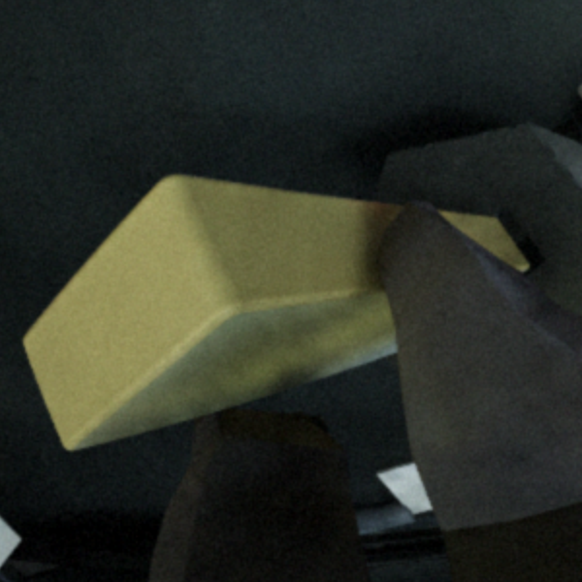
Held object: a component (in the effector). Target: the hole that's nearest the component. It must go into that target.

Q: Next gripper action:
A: Tilt the component's rear end 6° away from the viewer, pivoting on its leading end. Turn it 2° anticlockwise, as seen from its rear end. Then push it straight in.

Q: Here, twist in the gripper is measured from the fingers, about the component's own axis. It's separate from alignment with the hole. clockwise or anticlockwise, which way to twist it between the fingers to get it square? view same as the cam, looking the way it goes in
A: anticlockwise

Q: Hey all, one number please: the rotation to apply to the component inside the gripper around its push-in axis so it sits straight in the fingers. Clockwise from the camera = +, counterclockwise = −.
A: -2°
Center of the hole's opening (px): (472, 276)
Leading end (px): (459, 281)
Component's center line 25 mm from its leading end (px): (398, 292)
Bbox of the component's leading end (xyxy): [391, 215, 532, 343]
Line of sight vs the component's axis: 21°
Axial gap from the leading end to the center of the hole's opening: 5.9 mm
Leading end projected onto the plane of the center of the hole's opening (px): (472, 278)
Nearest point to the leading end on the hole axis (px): (458, 279)
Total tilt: 6°
